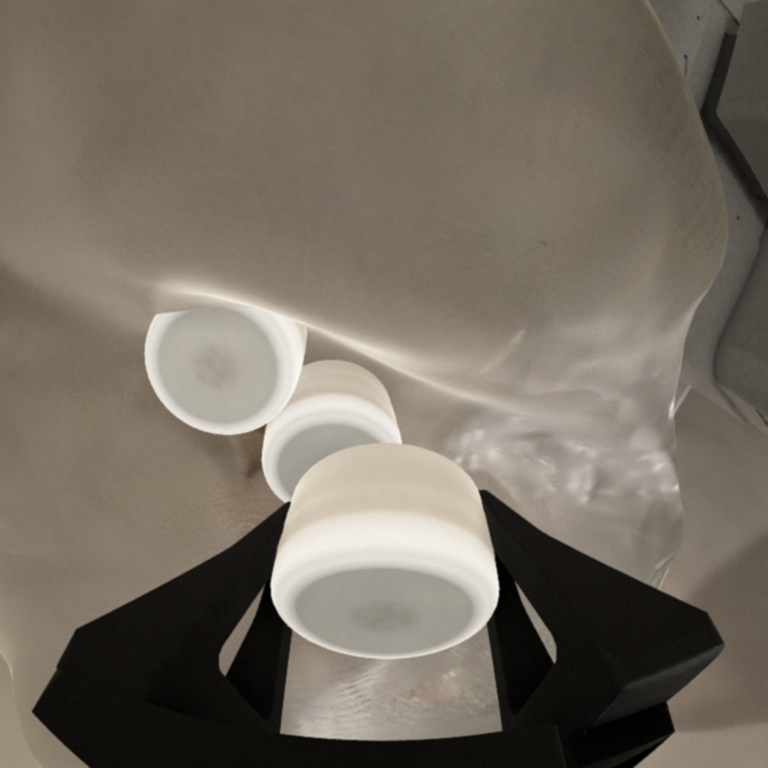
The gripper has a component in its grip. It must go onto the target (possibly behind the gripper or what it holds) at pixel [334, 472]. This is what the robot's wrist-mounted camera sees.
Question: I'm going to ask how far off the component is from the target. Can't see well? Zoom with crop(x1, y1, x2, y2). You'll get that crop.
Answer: crop(220, 350, 600, 730)
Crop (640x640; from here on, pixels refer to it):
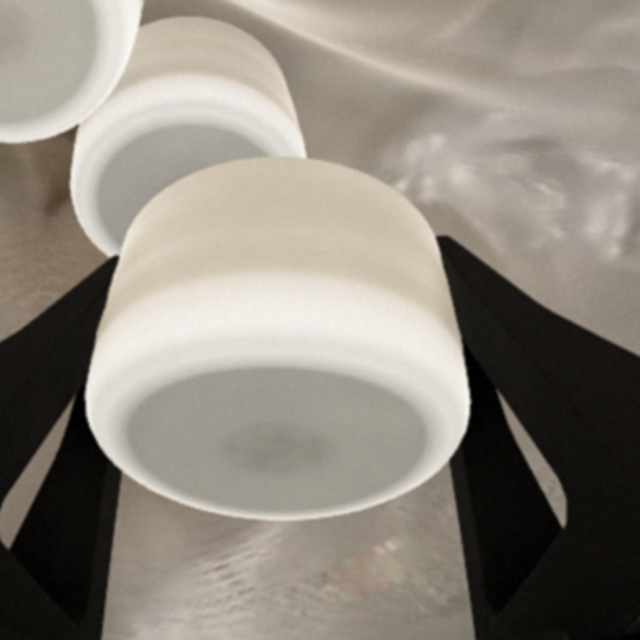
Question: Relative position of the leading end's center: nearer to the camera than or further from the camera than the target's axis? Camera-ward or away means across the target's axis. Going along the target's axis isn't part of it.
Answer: Nearer
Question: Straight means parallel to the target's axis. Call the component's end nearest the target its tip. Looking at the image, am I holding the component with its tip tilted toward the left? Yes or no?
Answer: No
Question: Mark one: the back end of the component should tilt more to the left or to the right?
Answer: right
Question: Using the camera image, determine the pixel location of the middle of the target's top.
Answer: [192, 205]
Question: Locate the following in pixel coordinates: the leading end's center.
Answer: [280, 287]
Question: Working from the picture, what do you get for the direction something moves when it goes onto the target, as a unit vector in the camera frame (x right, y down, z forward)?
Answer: [-0.14, -0.43, 0.89]
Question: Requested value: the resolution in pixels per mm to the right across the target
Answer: 4.7
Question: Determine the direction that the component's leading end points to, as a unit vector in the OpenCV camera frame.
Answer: [0.02, -0.44, 0.90]
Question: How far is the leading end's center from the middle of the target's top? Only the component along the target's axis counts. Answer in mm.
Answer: 33.7 mm
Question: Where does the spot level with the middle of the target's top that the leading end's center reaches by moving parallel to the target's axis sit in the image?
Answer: [257, 171]
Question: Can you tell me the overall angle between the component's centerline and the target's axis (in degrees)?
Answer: 9
